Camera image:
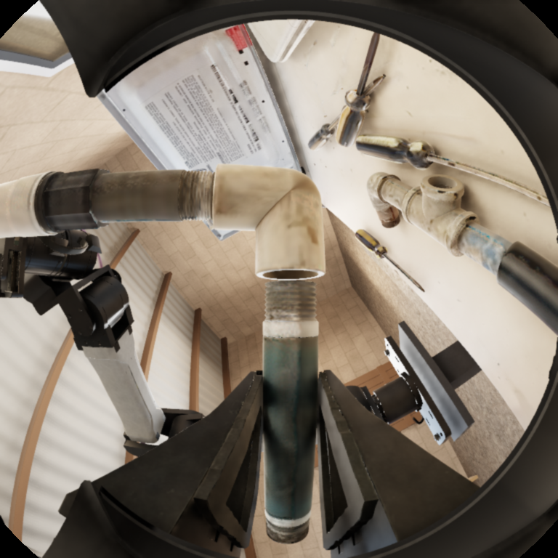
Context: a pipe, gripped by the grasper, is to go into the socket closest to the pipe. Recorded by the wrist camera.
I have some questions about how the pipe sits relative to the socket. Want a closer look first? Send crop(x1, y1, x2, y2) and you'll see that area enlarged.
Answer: crop(160, 190, 430, 460)
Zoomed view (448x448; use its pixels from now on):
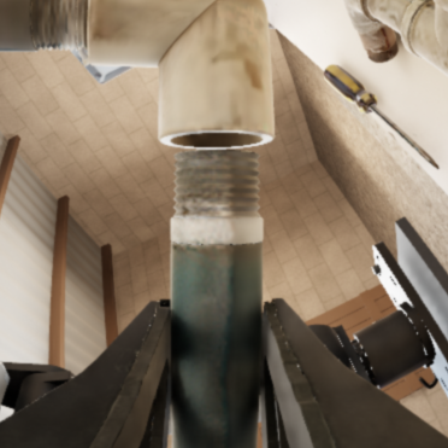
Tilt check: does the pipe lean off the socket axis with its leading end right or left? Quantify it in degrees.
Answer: right, 1°
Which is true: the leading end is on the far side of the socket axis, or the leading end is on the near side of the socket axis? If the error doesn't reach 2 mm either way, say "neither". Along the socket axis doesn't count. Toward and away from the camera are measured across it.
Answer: neither
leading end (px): (216, 155)
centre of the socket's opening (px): (216, 140)
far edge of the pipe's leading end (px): (216, 160)
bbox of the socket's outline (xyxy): [171, 132, 260, 147]
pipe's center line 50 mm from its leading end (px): (215, 364)
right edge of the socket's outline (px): (261, 140)
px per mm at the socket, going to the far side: 0.7
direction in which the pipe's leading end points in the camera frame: [0.00, -0.99, 0.15]
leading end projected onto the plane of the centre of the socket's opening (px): (216, 140)
